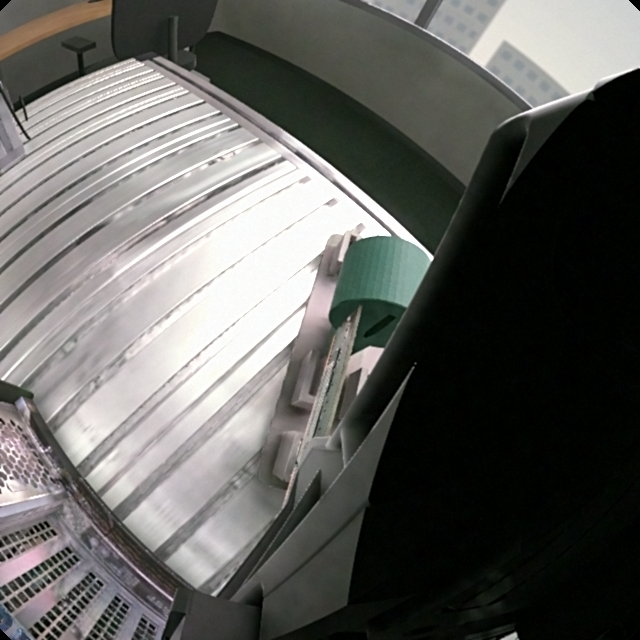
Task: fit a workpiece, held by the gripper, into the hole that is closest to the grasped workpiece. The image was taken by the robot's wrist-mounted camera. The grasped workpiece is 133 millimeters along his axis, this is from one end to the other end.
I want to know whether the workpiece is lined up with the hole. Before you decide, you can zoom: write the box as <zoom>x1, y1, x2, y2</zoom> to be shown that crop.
<zoom>240, 230, 460, 450</zoom>
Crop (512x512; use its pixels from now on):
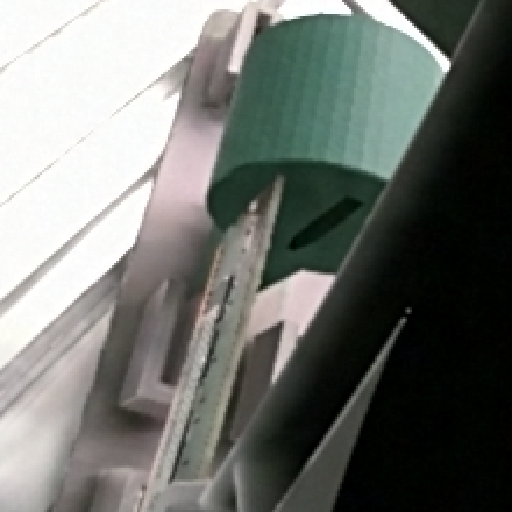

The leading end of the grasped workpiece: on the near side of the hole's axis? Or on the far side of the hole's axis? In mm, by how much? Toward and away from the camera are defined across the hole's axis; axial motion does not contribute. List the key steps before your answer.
Leading end at (250, 208), hole at (320, 227)
Gap along the axis ≈ 2.4 mm
Pushed straight in, it lands at (252, 199)
Its miss has a component of 13.0 px to the near side
Scale that way ≈ 2.1 px/mm
Offset = 13.0 / 2.1 = 6.2 mm
Answer: Near side, 6.2 mm

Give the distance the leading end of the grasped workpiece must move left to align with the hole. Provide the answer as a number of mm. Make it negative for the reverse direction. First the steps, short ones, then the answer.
Leading end at (250, 208), hole at (320, 227)
Gap along the axis ≈ 2.4 mm
Pushed straight in, it lands at (252, 199)
Its miss has a component of 72.1 px left
Scale that way ≈ 4.53 px/mm
Offset = 72.1 / 4.53 = 15.9 mm
Answer: -15.9

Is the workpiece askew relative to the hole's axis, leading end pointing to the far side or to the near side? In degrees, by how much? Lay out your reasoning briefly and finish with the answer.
If it were straight, the workpiece would be seen about 63° from end-on
It's seen about 57° from end-on
Its back end leans 63 - 57 = 6° to the near side, so its leading end points to the far side
Answer: Far side, 6°
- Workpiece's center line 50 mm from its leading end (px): (189, 429)
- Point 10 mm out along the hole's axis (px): (313, 267)
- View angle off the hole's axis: 63°
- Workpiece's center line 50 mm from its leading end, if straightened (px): (194, 435)
